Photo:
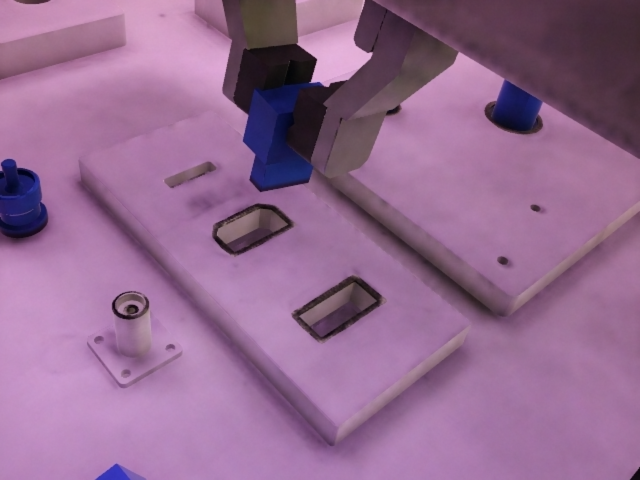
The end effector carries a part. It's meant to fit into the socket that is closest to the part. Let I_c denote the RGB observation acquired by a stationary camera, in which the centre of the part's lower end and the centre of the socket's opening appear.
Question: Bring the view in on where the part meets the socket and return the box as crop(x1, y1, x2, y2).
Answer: crop(150, 110, 340, 300)
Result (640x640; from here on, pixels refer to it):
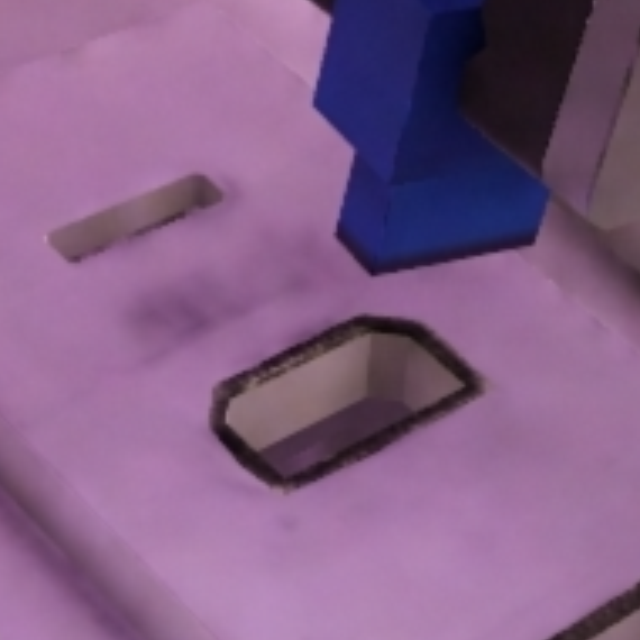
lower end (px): (429, 234)
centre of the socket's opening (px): (341, 393)
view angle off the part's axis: 56 degrees
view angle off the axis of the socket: 47 degrees
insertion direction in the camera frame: [-0.13, 0.71, 0.69]
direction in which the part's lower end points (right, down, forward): [-0.25, 0.75, 0.61]
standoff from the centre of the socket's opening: 0.0132 m
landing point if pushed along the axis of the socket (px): (417, 351)
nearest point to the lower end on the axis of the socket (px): (350, 274)
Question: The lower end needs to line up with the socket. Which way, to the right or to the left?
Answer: left
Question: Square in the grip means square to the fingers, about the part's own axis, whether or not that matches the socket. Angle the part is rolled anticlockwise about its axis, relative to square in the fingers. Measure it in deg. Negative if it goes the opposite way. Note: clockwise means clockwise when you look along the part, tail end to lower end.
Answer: -9
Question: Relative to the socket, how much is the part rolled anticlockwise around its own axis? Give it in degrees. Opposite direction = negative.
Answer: -7
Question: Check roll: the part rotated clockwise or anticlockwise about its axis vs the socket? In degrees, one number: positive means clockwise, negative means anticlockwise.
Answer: 7
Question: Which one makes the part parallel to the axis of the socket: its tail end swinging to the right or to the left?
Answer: left
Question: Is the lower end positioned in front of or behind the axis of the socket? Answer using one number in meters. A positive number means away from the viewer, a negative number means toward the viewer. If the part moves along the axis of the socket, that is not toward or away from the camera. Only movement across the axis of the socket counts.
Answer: 0.0062
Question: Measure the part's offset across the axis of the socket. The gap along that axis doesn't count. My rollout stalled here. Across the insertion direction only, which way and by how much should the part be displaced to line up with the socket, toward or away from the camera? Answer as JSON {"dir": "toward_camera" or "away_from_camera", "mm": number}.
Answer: {"dir": "toward_camera", "mm": 6.2}
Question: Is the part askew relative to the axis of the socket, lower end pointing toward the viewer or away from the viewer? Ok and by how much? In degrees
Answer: toward, 5 degrees
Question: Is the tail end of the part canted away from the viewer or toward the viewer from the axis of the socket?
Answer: away
